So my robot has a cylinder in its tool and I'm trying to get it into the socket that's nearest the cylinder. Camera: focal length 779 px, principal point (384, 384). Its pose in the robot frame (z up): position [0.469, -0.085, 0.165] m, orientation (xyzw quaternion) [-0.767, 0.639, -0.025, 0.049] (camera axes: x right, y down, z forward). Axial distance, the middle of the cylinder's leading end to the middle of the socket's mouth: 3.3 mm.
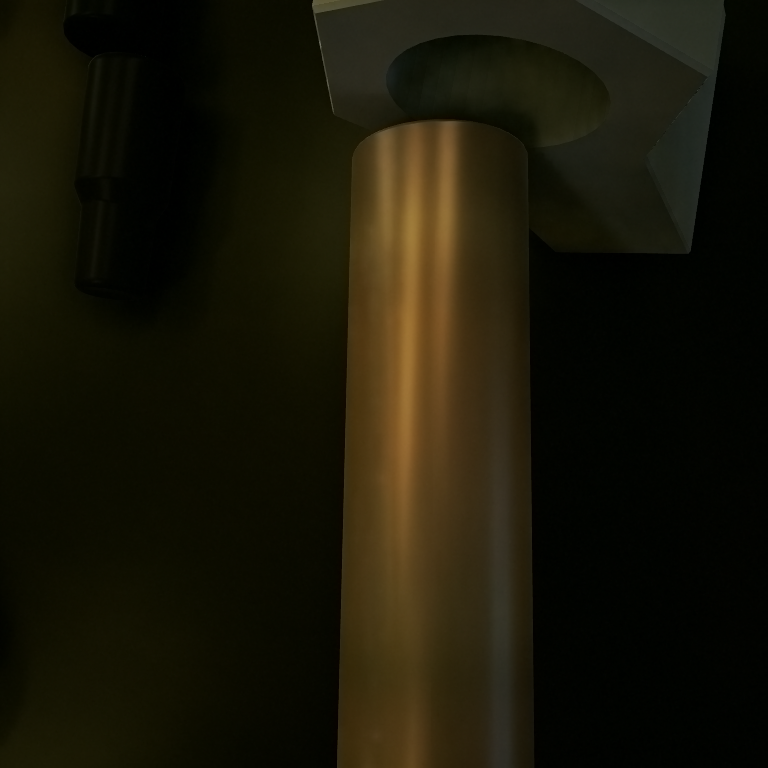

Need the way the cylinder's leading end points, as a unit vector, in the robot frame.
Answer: [0.99, 0.17, -0.04]

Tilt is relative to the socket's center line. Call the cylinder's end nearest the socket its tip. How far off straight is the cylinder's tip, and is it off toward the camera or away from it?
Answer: 2°, away from the camera

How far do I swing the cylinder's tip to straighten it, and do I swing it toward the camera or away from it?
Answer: 2°, toward the camera

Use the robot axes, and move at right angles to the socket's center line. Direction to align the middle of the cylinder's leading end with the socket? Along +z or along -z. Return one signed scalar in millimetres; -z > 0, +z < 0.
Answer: -12

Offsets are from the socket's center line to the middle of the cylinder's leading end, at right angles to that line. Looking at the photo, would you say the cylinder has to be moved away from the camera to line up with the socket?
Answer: No

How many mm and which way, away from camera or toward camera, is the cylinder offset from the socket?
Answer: 12 mm away from the camera.

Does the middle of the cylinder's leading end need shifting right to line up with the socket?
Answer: Yes
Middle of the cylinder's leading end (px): (439, 160)
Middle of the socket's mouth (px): (495, 98)
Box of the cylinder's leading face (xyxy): [353, 118, 527, 194]
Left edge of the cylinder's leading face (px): (352, 159)
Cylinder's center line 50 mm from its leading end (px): (436, 566)
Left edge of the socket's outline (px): (385, 80)
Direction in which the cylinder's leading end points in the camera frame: [0.02, -0.99, 0.15]
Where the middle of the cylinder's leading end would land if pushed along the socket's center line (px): (444, 135)
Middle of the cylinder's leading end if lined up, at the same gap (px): (490, 127)
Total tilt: 10°
